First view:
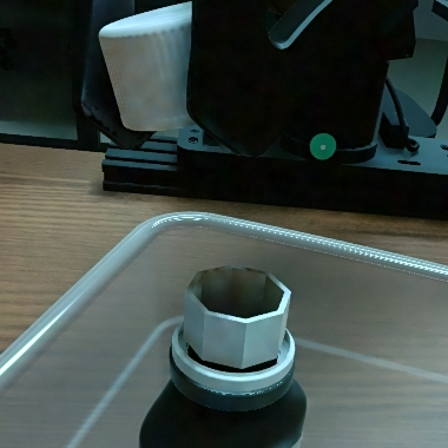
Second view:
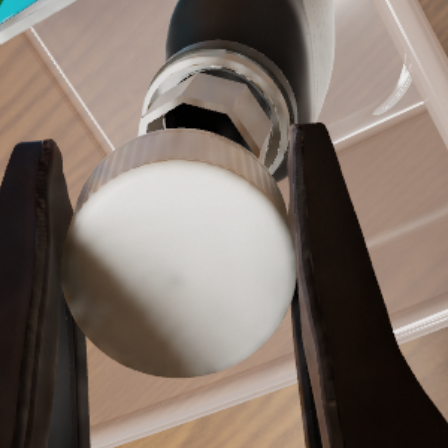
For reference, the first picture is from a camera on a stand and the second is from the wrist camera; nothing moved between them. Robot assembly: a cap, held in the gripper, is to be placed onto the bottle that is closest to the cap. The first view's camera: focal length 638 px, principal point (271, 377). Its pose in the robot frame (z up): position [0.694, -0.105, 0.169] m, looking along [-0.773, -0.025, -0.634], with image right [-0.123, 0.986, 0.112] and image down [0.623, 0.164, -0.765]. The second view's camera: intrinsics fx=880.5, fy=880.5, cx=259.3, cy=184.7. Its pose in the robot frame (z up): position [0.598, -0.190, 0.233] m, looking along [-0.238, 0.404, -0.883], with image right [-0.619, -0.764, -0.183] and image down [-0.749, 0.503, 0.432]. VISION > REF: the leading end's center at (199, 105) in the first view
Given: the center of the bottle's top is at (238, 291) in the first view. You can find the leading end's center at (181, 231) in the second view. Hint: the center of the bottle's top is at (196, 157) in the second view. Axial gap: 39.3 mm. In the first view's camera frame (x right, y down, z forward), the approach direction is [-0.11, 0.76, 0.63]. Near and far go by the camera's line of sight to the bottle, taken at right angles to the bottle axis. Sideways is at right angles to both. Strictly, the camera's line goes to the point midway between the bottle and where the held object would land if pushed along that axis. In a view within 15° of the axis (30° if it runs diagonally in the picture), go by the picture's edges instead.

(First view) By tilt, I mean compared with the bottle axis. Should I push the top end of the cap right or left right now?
Right

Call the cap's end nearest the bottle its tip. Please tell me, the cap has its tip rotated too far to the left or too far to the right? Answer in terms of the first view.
Too far to the right.

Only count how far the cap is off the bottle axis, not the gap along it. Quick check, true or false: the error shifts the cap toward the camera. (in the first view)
False

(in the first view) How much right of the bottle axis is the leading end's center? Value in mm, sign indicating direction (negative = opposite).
-10.5

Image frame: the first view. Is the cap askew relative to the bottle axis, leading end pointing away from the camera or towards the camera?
Towards

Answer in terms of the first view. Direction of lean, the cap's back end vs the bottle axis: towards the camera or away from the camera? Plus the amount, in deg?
Away, 5°
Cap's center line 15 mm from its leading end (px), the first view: (178, 16)
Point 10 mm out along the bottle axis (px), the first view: (242, 252)
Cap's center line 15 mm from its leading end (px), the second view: (180, 273)
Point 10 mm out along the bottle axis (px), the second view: (181, 181)
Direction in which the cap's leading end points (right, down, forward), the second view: [-0.07, -0.29, 0.96]
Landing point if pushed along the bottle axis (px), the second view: (239, 126)
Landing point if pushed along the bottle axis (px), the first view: (192, 284)
